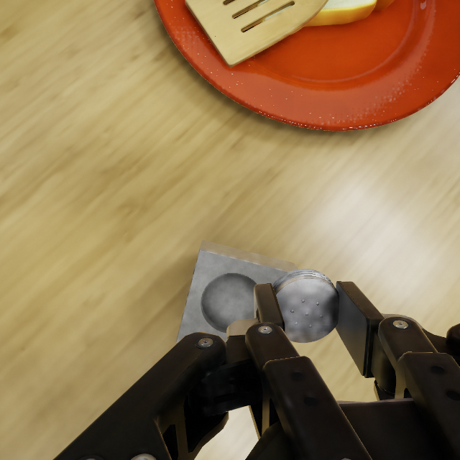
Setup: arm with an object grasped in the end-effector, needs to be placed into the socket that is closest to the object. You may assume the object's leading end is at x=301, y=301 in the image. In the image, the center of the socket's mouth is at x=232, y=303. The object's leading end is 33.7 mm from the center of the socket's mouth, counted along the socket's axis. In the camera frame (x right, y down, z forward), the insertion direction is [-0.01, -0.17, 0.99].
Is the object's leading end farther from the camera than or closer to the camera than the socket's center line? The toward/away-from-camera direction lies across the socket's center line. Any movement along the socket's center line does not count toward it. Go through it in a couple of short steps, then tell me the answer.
Leading end at x=301, y=301, socket at x=232, y=303
Gap along the axis ≈ 33.7 mm
Pushed straight in, it lands at x=289, y=278
Its miss has a component of 8.9 px closer to the camera
Scale that way ≈ 1.87 px/mm
Offset = 8.9 / 1.87 = 4.8 mm
Final answer: Closer
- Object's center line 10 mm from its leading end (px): x=306, y=313
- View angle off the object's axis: 30°
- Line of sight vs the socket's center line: 20°
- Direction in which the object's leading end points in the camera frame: [-0.03, -0.30, 0.95]
